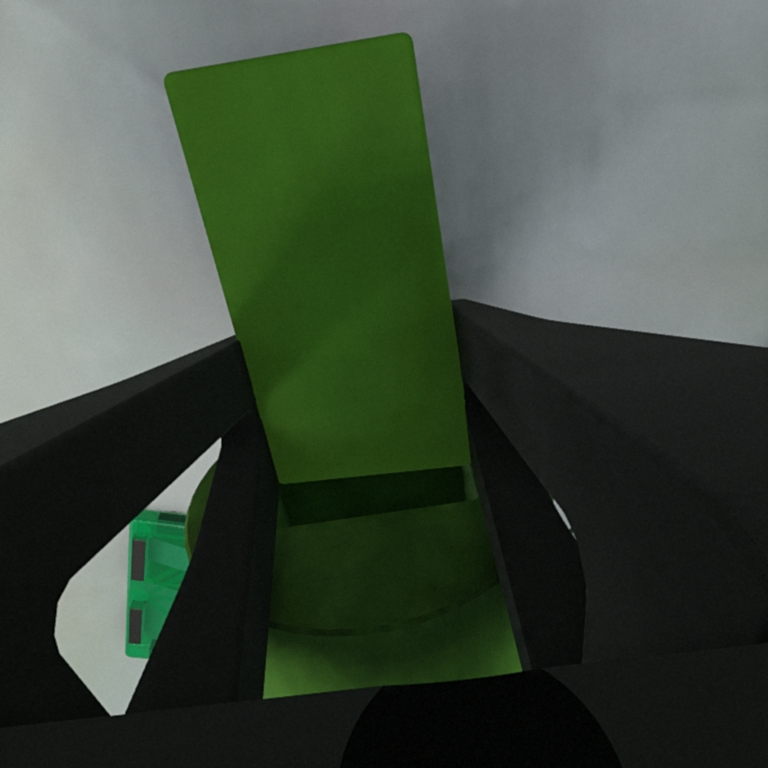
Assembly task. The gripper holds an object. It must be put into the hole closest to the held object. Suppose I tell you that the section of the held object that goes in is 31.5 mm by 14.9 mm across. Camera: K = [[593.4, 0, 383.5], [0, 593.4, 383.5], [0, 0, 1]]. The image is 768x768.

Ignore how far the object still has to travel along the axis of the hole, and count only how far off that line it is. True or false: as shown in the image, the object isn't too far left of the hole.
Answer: True
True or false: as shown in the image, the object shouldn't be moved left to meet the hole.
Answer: False
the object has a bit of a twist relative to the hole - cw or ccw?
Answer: cw
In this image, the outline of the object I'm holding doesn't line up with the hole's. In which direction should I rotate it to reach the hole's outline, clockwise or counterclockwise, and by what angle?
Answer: Counterclockwise, 3°.
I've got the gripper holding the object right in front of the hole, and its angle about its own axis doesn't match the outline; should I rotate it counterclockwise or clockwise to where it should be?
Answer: Rotate it 3° counterclockwise.
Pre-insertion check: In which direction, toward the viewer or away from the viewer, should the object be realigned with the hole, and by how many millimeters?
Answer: Away from the viewer, 5 mm
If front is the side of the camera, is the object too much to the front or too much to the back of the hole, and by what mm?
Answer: Too much to the front, 5 mm.
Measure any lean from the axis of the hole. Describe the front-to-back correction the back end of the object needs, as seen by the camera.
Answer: Leaning toward the camera
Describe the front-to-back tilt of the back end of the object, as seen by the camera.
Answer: Leaning away from the camera
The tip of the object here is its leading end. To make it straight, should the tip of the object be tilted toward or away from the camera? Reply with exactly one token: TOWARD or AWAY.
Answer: AWAY
